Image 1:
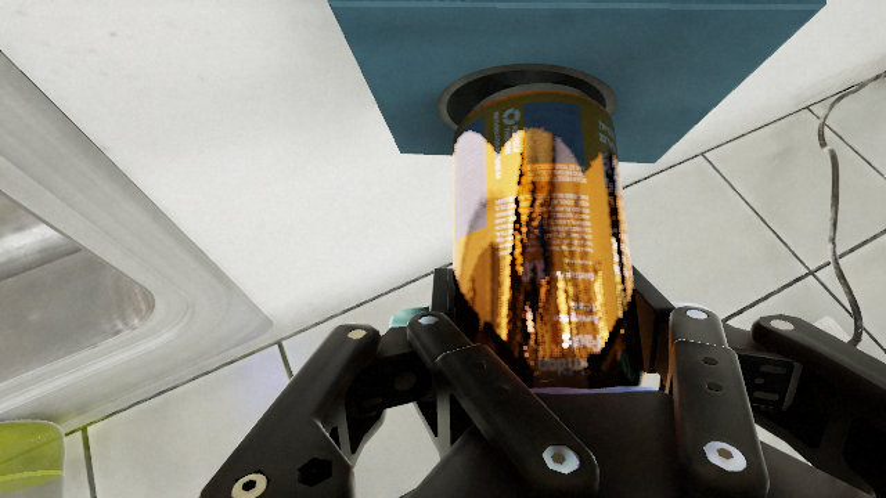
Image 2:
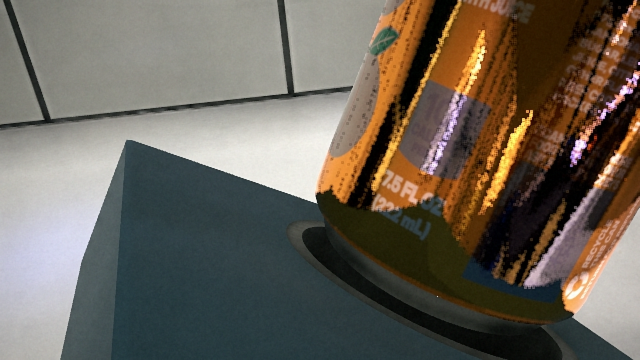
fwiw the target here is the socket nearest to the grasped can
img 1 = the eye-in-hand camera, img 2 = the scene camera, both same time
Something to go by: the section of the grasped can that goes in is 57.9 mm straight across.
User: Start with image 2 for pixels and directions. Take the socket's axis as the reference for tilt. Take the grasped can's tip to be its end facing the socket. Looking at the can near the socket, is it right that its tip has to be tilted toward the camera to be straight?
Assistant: Yes

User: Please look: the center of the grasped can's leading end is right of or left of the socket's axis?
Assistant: left

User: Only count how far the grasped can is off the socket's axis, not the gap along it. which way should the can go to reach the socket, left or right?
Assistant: right

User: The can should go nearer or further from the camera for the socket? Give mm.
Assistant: Further, 2.1 mm.

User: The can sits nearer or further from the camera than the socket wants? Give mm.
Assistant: Nearer, 2.1 mm.
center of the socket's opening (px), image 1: (523, 112)
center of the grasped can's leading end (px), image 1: (529, 123)
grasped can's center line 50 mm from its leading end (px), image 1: (538, 251)
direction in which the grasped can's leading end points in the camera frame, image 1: [0.00, -0.96, 0.30]
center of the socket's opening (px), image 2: (428, 286)
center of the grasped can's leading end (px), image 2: (430, 265)
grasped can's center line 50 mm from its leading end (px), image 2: (537, 37)
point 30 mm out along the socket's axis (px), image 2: (487, 158)
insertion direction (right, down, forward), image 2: [-0.39, 0.91, 0.14]
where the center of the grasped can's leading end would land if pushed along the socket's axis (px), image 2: (421, 285)
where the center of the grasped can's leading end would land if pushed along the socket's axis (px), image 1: (530, 111)
